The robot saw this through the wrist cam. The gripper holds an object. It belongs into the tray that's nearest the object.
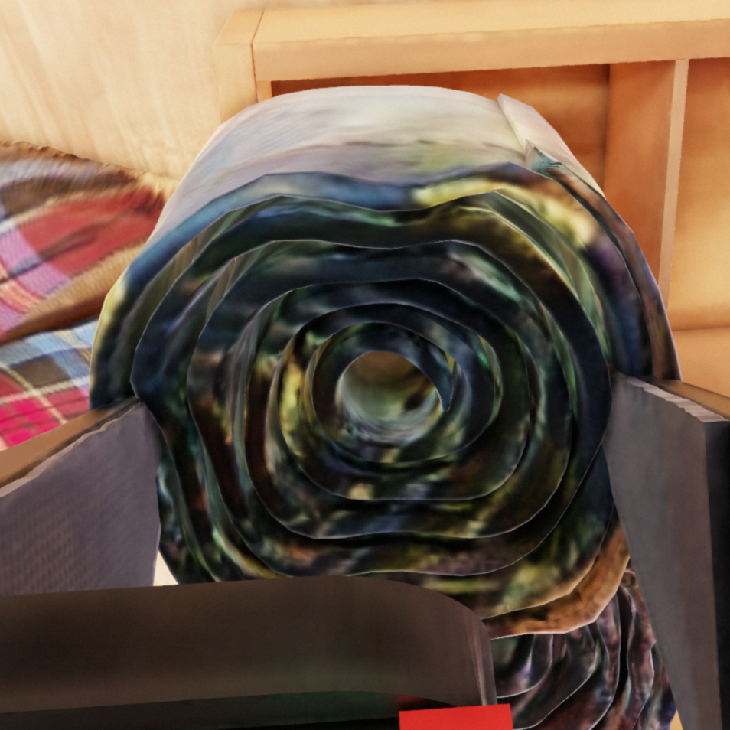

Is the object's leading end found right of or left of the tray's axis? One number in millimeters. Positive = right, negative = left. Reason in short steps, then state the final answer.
Leading end at (387, 280), tray at (471, 268)
Gap along the axis ≈ 3.5 mm
Pushed straight in, it lands at (386, 274)
Its miss has a component of 83.3 px left
Scale that way ≈ 4.85 px/mm
Offset = 83.3 / 4.85 = 17.2 mm
Final answer: -17.2

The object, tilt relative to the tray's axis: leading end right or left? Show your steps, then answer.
Leading end at (387, 280)
50 mm back along its center line: (391, 406)
If it were straight, that would be at (409, 405)
The difference has a component of 17.2 px left
At about 6.47 px/mm, that's 17.2 / 6.47 = 2.7 mm
Its tail end leans asin(2.7 / 50) = 3° that way, so its leading end points right
Final answer: Right
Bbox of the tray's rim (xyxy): [253, 57, 678, 451]
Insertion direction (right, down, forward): [-0.10, -0.42, 0.90]
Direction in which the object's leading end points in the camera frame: [-0.04, -0.42, 0.91]
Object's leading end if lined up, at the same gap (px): (474, 275)
